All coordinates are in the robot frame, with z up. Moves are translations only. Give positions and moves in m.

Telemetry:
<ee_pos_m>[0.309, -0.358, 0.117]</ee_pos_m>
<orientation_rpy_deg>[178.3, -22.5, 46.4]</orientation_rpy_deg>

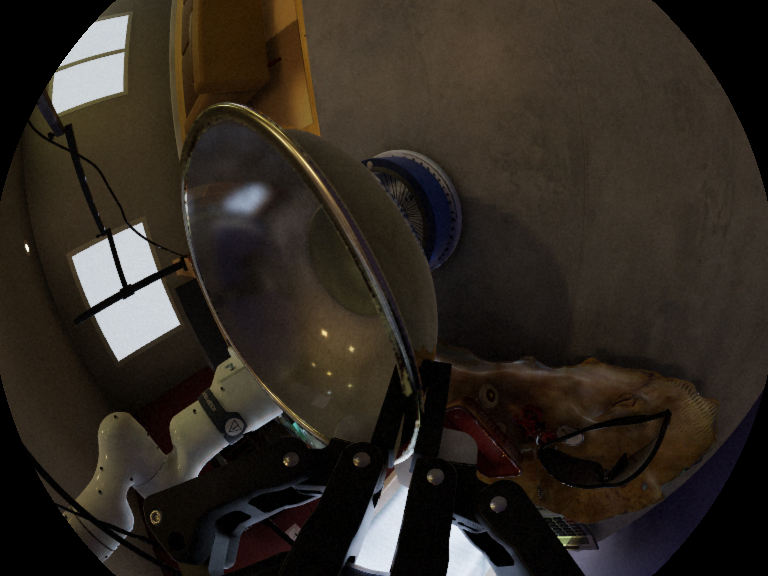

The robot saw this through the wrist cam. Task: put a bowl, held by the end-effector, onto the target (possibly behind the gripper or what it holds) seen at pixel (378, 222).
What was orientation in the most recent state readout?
[178.3, -22.5, 46.4]

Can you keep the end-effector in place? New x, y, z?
[0.309, -0.358, 0.117]

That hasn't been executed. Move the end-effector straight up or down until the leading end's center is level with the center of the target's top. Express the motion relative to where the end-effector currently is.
[0.000, 0.000, -0.035]
